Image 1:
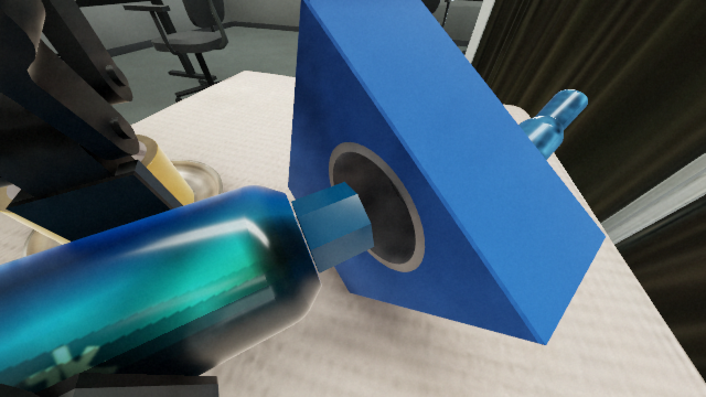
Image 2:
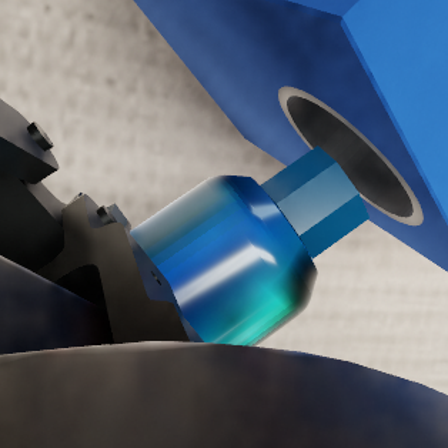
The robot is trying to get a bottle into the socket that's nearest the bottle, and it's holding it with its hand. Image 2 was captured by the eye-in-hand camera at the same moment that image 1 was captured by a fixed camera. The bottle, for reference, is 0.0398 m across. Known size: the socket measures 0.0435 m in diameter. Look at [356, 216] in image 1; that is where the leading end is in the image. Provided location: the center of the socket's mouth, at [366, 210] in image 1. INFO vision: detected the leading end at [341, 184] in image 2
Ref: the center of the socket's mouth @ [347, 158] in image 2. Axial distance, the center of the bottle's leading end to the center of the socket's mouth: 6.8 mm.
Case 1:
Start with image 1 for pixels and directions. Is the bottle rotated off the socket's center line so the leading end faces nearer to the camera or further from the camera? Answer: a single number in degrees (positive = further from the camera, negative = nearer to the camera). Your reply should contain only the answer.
-7.8

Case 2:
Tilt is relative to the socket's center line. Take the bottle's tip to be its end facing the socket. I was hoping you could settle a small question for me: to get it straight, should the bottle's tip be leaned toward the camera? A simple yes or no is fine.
No

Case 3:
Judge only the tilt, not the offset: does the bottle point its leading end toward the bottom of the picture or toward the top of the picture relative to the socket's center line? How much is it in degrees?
7.5° down

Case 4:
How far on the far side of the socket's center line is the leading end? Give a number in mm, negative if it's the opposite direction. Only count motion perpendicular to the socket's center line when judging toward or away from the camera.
-4.7
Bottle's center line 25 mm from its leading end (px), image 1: [279, 248]
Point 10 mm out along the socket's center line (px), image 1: [344, 224]
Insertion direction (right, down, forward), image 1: [0.79, -0.43, 0.43]
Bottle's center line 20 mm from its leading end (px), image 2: [276, 230]
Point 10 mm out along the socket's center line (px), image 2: [321, 186]
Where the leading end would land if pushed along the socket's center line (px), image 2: [359, 165]
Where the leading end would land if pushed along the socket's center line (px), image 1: [371, 206]
